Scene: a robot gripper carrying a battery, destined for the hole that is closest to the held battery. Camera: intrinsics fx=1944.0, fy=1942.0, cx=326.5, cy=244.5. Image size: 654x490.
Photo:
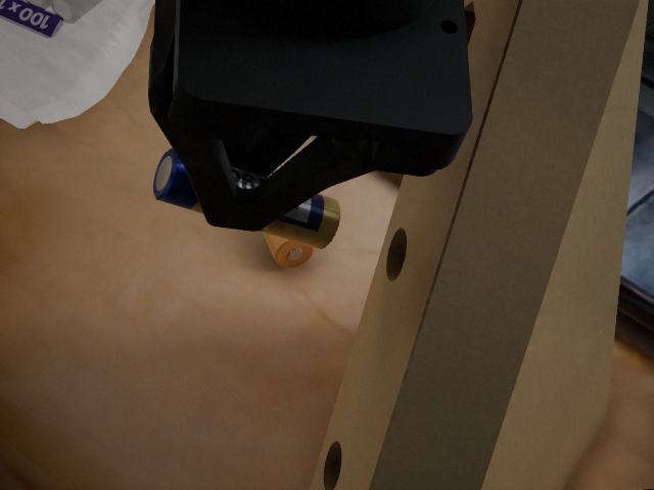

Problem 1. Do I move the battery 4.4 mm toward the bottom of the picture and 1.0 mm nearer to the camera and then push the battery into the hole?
Not yet. Swing the battery's back end 5° toward the bottom of the picture and 7° further from the camera, pivoting on its leading end. Then make that move, and guide it straight in.
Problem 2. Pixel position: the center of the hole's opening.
(396, 254)
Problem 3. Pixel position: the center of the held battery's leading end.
(330, 224)
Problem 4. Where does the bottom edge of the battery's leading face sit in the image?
(323, 250)
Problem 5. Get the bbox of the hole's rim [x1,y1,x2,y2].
[386, 227, 406, 281]
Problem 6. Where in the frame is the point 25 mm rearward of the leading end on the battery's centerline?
(249, 199)
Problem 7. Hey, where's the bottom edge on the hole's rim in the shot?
(391, 281)
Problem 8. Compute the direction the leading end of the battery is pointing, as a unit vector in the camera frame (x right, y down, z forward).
[0.87, 0.26, 0.41]
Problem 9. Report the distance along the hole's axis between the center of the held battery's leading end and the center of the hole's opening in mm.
19.9 mm
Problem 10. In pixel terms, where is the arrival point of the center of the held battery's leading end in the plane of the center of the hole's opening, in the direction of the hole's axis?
(398, 238)
